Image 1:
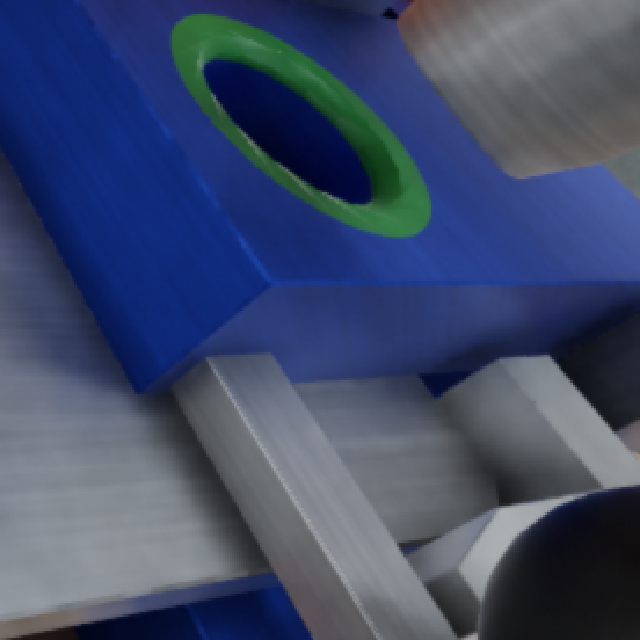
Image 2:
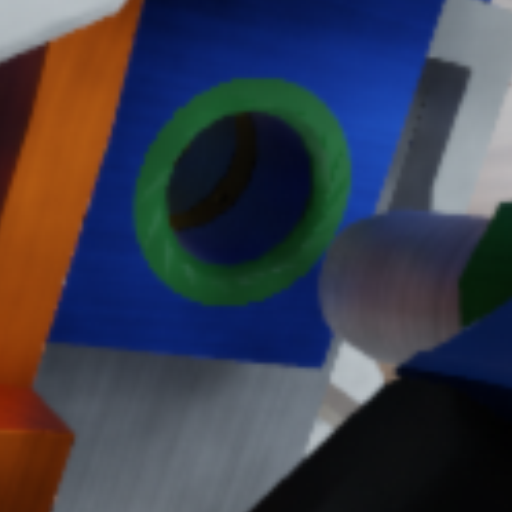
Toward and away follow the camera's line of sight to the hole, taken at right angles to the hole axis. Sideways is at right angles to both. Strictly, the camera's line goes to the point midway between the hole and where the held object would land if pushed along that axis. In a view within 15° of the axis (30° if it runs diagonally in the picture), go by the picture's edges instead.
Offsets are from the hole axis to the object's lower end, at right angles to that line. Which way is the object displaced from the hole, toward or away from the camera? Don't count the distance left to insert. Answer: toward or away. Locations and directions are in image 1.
toward

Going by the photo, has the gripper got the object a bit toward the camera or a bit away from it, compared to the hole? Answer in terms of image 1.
A bit toward the camera, 8.4 mm.

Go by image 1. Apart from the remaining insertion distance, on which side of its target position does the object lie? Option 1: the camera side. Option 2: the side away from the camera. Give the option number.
1

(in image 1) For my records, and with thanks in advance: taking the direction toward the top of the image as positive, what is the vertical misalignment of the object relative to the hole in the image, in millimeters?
-6.9 mm

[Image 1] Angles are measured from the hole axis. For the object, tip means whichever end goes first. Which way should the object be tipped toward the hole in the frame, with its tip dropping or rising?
dropping

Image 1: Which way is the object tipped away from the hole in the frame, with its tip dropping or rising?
rising

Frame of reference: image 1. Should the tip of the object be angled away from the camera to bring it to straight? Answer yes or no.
yes
